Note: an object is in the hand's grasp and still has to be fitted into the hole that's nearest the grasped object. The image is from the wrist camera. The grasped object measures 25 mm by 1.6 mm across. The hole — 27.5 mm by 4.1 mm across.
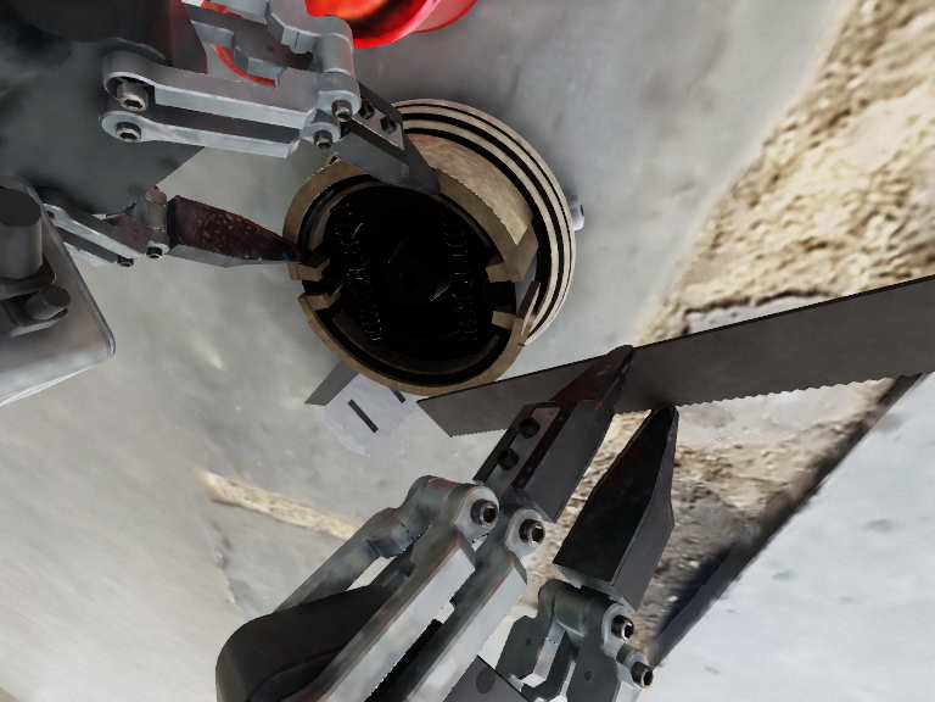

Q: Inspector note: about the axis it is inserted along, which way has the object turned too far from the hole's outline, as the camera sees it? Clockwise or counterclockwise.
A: counterclockwise
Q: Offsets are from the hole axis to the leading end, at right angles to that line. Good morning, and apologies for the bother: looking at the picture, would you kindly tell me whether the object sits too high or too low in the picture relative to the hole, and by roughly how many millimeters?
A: Too high, by 4 mm
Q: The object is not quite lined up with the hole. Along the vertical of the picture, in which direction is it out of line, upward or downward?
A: Upward
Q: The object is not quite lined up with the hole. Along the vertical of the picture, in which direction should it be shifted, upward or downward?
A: Downward
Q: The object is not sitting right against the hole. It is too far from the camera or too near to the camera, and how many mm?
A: Too near to the camera, by 8 mm.
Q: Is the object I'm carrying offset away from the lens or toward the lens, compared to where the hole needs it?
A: It's offset toward the lens.
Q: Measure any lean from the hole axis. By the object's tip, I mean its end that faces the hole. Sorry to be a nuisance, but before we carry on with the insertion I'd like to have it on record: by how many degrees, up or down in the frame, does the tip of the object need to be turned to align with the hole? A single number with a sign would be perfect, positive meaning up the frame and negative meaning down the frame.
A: +10°
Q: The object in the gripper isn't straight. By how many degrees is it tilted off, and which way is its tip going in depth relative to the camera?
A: 4°, tip toward the camera
